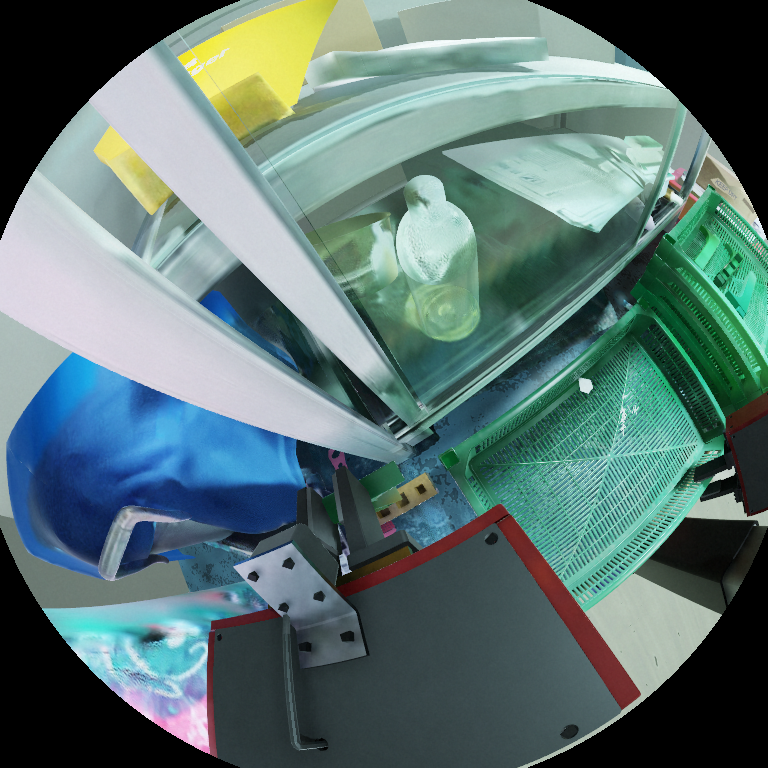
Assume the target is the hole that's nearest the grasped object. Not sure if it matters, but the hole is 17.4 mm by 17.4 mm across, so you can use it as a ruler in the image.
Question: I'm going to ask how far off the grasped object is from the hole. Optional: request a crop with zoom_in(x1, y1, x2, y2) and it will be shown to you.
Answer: zoom_in(360, 440, 460, 540)
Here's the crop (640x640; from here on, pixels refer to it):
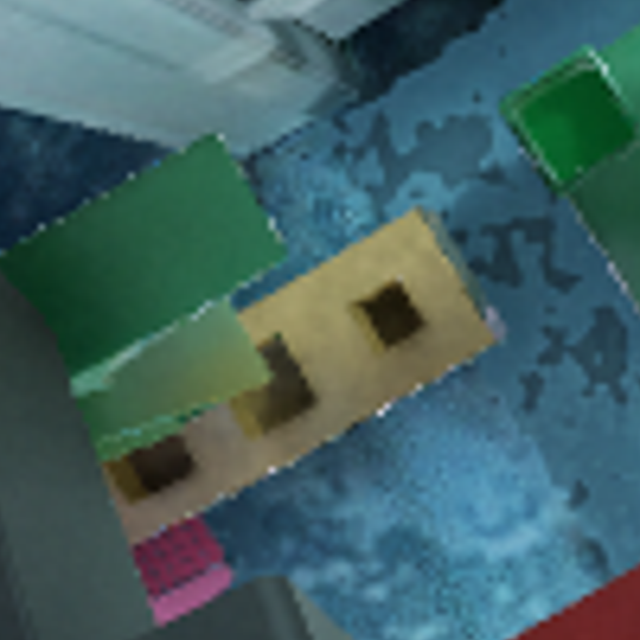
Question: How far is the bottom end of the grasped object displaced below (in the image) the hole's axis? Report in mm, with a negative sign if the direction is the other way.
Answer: -8
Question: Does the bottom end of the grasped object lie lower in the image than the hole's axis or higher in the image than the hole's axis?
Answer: Higher
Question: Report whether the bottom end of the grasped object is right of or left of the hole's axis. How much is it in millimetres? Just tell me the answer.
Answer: 5 mm left
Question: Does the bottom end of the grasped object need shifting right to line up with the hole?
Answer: Yes
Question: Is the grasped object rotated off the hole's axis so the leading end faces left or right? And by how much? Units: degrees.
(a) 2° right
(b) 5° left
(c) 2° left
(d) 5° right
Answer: b
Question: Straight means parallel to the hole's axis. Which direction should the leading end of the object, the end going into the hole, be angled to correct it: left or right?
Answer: right
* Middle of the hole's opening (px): [264, 387]
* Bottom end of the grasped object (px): [213, 355]
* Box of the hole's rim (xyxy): [208, 331, 320, 442]
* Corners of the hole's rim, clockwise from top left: [208, 372], [279, 331], [320, 402], [248, 442]
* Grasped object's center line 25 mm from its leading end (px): [190, 360]
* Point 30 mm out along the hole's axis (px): [229, 397]
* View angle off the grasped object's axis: 10°
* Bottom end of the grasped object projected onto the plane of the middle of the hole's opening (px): [240, 350]
